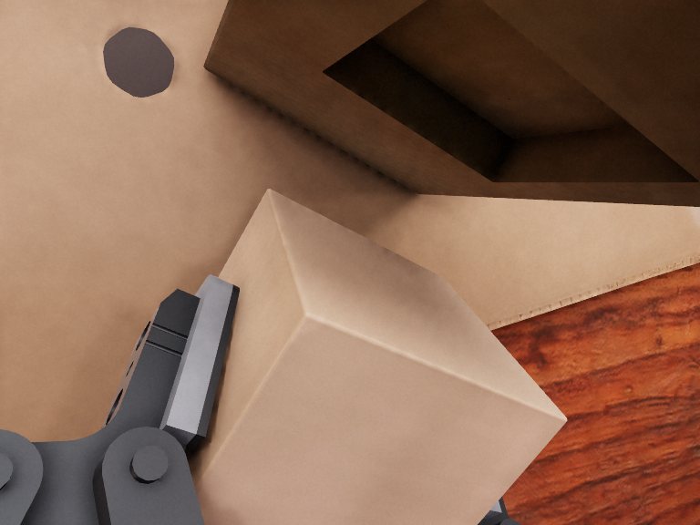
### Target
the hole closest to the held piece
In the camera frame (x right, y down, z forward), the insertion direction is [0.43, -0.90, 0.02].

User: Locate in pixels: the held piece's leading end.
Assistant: (399,288)
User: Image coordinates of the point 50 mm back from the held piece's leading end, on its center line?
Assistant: (288,451)
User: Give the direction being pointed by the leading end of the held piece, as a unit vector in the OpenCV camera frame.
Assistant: [0.52, -0.81, -0.26]
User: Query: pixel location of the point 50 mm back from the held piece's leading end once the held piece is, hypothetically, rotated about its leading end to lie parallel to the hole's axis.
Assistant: (301,496)
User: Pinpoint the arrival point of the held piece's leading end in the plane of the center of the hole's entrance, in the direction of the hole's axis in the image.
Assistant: (477,121)
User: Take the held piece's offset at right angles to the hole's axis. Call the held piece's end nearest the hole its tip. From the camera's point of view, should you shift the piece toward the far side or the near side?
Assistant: The near side
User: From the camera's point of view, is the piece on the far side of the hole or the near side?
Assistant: The far side
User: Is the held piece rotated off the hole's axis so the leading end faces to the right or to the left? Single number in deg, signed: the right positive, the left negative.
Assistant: 9
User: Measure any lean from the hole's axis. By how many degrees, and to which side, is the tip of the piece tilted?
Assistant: 9° to the right
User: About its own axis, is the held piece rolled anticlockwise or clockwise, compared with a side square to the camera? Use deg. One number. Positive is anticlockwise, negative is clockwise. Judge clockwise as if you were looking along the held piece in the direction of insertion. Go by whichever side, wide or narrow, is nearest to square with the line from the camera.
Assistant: -32
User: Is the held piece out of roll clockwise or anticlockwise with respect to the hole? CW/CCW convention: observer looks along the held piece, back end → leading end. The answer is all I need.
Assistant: clockwise
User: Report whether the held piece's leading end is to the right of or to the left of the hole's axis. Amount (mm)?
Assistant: 0 mm
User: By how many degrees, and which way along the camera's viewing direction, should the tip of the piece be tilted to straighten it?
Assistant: 15° away from the camera
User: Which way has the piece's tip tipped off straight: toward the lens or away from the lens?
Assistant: Toward the lens, by 15°.
